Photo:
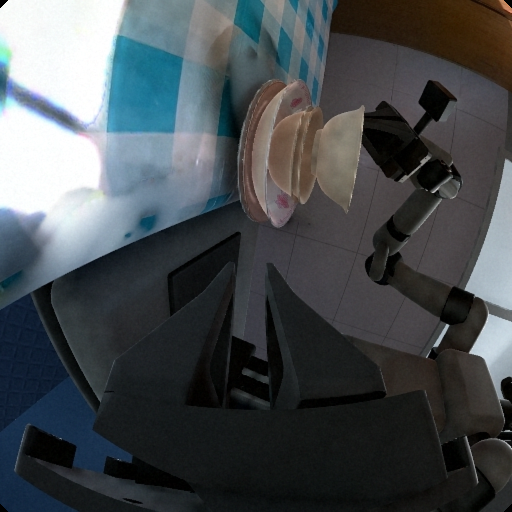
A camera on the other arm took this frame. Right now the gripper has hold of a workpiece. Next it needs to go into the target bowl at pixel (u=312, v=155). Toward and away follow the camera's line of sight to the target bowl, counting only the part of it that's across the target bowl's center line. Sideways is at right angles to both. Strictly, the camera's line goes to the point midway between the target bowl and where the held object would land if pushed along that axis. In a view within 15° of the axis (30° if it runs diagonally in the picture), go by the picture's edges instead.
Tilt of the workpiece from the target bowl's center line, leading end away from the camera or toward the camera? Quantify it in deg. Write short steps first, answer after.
If it were straight, the workpiece would be seen about 80° from end-on
It's seen about 82° from end-on
Its back end leans 82 - 80 = 2° away from the camera, so its leading end points toward the camera
Answer: Toward, 2 degrees

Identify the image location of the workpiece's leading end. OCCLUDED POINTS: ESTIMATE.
(315, 152)

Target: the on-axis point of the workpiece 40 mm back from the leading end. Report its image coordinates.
(353, 159)

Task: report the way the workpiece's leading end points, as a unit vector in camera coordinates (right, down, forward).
[-0.93, -0.23, 0.29]

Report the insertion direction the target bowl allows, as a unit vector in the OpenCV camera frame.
[-0.91, -0.28, 0.31]

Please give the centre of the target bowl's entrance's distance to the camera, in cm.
28.8 cm

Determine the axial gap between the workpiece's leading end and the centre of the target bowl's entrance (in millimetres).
6.2 mm

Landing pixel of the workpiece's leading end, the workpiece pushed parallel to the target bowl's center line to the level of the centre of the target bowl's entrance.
(309, 151)
